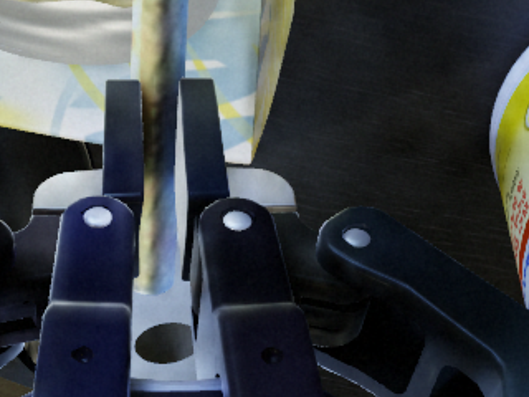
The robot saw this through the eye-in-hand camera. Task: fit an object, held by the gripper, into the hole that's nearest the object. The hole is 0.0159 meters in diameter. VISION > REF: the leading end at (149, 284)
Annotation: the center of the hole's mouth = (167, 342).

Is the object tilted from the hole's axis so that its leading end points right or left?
Left

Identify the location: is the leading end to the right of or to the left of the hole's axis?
Left

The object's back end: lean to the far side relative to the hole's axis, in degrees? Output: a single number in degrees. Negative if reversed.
-1
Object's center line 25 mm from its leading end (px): (153, 191)
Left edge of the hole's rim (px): (134, 347)
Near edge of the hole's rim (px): (171, 363)
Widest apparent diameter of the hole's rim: 67 px
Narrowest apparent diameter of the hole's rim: 41 px
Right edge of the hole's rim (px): (201, 336)
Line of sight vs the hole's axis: 51 degrees
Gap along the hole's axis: 18.6 mm
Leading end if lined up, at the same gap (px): (157, 282)
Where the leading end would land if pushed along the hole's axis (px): (160, 344)
